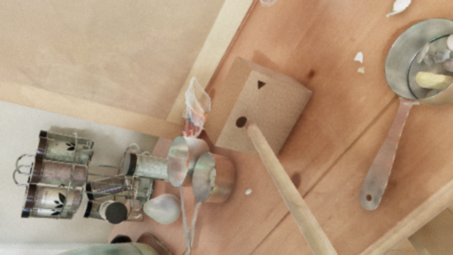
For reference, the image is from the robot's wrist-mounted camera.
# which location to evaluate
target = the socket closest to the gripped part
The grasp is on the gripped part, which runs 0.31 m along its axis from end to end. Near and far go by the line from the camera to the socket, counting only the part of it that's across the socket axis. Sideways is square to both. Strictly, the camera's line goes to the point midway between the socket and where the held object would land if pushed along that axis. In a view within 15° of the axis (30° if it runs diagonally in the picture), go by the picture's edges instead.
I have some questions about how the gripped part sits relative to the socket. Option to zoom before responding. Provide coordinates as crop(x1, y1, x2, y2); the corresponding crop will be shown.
crop(190, 70, 290, 170)
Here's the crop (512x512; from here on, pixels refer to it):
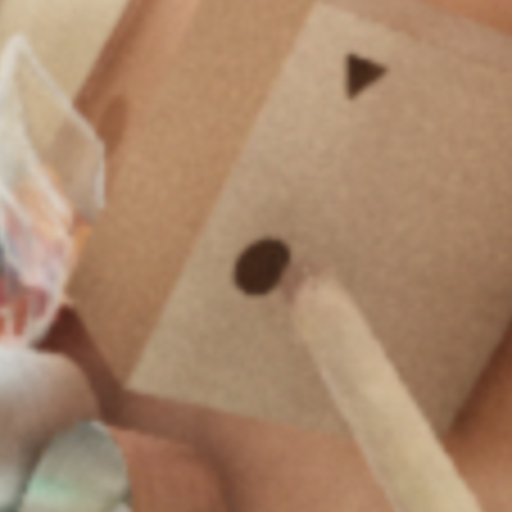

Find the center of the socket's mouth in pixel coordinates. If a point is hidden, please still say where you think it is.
(262, 267)

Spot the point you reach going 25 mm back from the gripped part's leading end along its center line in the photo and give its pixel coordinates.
(336, 337)

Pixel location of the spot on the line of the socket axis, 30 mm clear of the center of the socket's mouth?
(322, 340)

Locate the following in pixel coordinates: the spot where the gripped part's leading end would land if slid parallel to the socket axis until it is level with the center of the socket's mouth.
(264, 231)

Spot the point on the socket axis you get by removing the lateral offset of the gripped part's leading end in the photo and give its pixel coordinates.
(300, 314)

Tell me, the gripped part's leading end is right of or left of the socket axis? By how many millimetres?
5 mm right

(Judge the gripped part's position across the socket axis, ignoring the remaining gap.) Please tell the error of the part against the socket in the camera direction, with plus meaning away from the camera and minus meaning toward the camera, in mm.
-7 mm

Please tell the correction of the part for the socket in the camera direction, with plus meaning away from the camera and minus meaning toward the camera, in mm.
+7 mm

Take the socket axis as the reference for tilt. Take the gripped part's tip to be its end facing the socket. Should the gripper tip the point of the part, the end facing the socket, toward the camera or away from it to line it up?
Toward the camera

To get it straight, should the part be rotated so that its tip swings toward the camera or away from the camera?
Toward the camera

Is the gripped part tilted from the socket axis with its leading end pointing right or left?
Right
